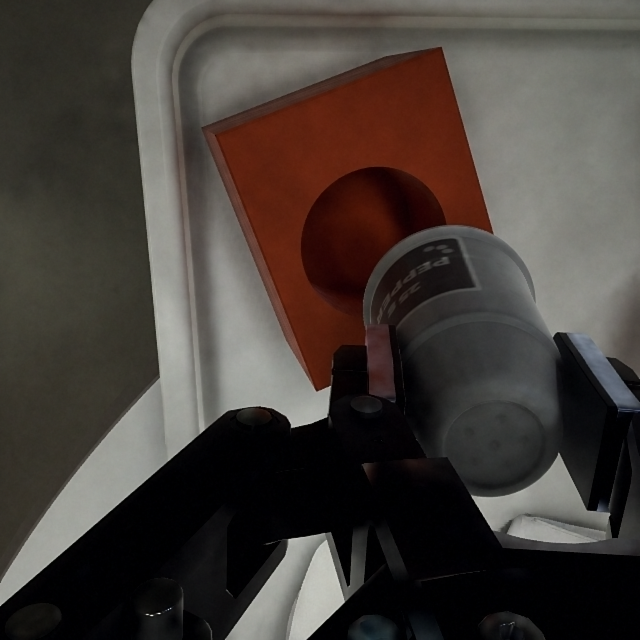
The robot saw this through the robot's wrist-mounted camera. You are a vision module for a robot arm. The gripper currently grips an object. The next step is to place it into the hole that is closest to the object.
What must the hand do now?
Tilt the object's back end 15° to the right and 6° toward the top of the picture, pivoting on its leading end. Move the object 10.1 mm to the left and 11.1 mm toward the top of the picture. Then guide it straight in.
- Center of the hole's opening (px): (375, 244)
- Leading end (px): (447, 306)
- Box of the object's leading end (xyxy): [363, 224, 533, 381]
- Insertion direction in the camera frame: [-0.22, -0.28, 0.94]
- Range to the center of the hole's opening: 23.7 cm
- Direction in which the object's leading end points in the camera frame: [0.04, -0.38, 0.92]
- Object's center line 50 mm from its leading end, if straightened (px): (536, 367)
